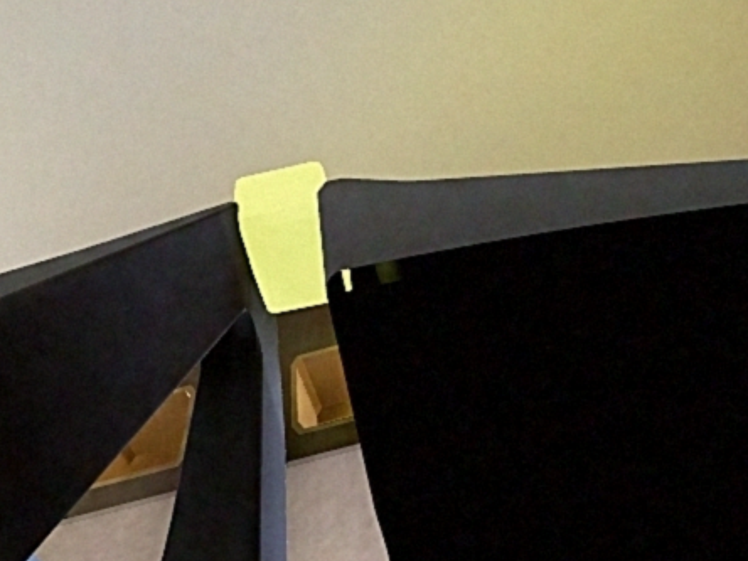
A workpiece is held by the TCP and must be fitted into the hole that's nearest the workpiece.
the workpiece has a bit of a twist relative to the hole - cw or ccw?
cw
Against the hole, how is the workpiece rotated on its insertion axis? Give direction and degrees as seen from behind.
Clockwise 2.9°
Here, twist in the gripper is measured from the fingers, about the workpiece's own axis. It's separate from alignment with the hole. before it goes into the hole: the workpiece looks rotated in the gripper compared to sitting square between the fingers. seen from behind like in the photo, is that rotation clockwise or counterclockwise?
clockwise
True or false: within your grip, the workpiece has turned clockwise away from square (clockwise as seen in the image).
True
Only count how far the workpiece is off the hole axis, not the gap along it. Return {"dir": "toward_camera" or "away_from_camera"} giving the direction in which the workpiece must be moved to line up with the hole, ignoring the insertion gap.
{"dir": "toward_camera"}
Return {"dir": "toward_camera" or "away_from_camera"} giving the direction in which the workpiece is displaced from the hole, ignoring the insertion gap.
{"dir": "away_from_camera"}
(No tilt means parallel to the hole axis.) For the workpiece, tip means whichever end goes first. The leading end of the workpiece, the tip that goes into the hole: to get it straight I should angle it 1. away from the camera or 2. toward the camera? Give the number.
2
